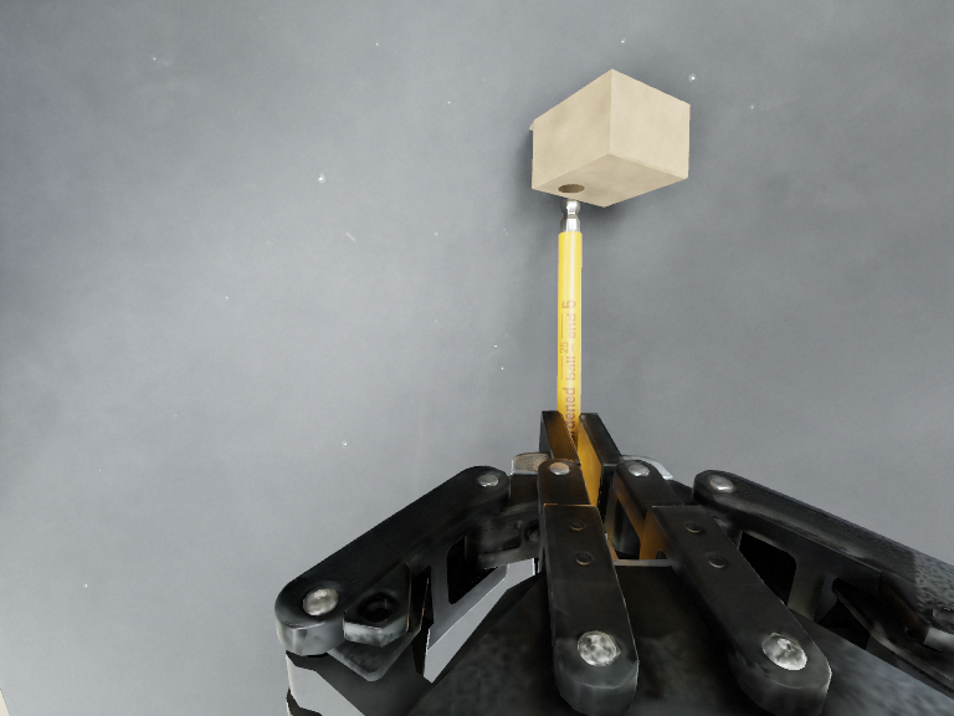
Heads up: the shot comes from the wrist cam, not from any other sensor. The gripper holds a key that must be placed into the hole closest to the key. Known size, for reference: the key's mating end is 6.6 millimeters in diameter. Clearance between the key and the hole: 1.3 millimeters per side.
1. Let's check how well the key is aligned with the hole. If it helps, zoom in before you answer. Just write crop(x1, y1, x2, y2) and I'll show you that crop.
crop(500, 160, 640, 300)
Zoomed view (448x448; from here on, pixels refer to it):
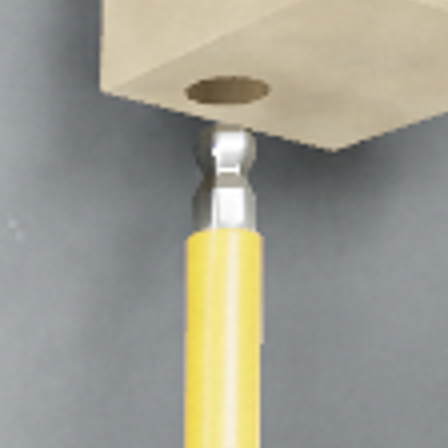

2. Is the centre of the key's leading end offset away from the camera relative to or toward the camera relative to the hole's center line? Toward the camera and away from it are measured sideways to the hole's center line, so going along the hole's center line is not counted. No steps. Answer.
toward

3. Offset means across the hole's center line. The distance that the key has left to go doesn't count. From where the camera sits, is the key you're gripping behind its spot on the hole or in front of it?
In front

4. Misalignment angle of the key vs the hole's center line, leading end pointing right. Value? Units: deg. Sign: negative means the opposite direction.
-1

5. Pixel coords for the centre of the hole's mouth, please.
(227, 91)

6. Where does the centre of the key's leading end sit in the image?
(224, 130)

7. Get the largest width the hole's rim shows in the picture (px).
86 px

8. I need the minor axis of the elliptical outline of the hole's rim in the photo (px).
29 px

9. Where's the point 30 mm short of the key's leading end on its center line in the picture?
(222, 411)

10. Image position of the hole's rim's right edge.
(270, 90)

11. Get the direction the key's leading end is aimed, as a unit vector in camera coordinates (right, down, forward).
[0.01, -1.00, 0.02]

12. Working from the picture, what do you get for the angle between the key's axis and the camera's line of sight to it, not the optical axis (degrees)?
71°

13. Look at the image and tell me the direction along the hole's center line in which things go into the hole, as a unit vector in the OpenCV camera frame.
[0.03, -1.00, 0.01]

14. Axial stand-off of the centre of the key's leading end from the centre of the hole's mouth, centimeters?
0.58 cm

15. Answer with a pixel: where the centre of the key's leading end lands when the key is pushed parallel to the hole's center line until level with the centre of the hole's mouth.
(226, 76)

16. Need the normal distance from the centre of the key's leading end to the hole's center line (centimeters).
0.48 cm
